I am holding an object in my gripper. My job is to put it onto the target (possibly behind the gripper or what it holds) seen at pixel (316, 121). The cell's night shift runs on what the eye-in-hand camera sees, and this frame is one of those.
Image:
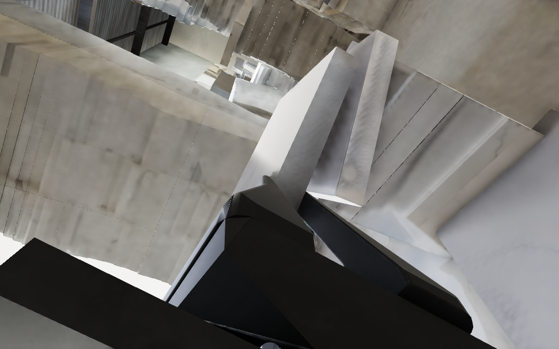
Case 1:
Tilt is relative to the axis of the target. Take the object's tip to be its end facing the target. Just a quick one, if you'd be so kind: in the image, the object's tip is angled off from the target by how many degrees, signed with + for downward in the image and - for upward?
+7°
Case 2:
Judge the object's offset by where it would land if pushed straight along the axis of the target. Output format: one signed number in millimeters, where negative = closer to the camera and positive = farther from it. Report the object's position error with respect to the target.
-9.3
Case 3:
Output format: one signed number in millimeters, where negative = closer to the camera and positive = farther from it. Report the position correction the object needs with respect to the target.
9.3
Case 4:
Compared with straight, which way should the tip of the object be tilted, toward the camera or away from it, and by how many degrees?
Away from the camera, 3°
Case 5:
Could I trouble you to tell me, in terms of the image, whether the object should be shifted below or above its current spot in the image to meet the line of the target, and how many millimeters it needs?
Above, 24.3 mm
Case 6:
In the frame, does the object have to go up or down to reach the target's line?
It has to go up in the frame.
